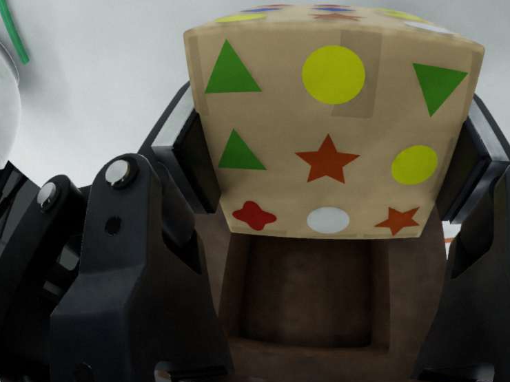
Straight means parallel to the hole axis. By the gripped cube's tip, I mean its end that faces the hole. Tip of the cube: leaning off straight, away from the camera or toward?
Toward
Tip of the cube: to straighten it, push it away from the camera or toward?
Away
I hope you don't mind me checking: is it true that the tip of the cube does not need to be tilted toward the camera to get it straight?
Yes
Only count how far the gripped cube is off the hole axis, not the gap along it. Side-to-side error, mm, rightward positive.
5.5 mm
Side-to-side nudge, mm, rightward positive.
-5.5 mm
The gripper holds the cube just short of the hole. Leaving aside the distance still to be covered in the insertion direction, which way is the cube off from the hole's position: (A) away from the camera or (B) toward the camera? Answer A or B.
A
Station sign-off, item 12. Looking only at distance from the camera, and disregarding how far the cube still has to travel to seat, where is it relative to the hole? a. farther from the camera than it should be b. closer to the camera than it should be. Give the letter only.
a
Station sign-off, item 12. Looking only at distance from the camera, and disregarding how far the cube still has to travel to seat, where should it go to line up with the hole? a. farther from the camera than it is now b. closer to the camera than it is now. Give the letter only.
b
